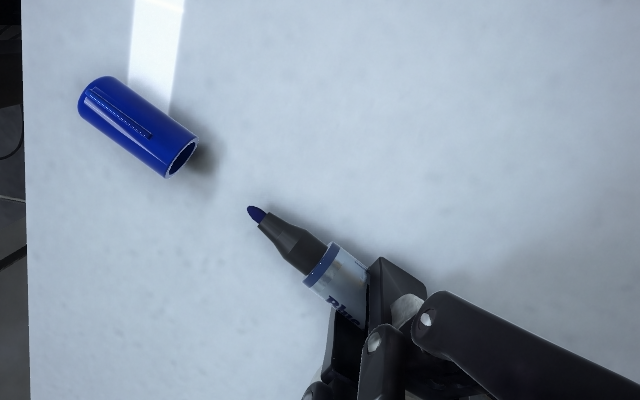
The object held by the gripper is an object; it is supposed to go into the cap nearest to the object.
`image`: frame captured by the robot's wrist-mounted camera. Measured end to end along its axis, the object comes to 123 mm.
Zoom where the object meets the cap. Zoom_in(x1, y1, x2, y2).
zoom_in(130, 60, 360, 290)
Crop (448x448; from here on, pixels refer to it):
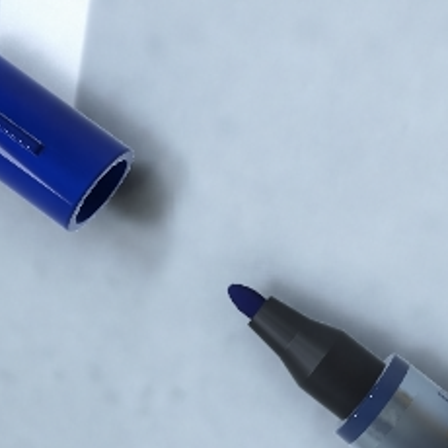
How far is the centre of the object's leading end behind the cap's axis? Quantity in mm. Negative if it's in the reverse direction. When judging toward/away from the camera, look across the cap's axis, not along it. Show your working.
Leading end at [228, 285], cap at [101, 191]
Gap along the axis ≈ 26.8 mm
Pushed straight in, it lands at [104, 195]
Its miss has a component of 4.6 px away from the viewer
Scale that way ≈ 1.3 px/mm
Offset = 4.6 / 1.3 = 3.5 mm
Final answer: +3.5
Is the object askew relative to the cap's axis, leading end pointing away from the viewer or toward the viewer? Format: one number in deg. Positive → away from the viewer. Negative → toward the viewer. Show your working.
Leading end at [228, 285]
30 mm back along its center line: [360, 389]
If it were straight, that would be at [362, 383]
The difference has a component of 1.9 px toward the viewer
At about 0.94 px/mm, that's 1.9 / 0.94 = 2.0 mm
Its back end leans asin(2.0 / 30) = 4° that way, so its leading end points away from the viewer
Final answer: +4
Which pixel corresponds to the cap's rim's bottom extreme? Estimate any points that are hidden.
[76, 223]
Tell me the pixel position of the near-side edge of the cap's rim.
[94, 186]
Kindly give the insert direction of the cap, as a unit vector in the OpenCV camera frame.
[-0.80, -0.60, -0.10]
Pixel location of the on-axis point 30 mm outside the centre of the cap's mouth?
[243, 295]
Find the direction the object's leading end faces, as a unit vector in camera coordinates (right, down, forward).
[-0.78, -0.62, -0.03]
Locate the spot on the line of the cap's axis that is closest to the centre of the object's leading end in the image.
[229, 284]
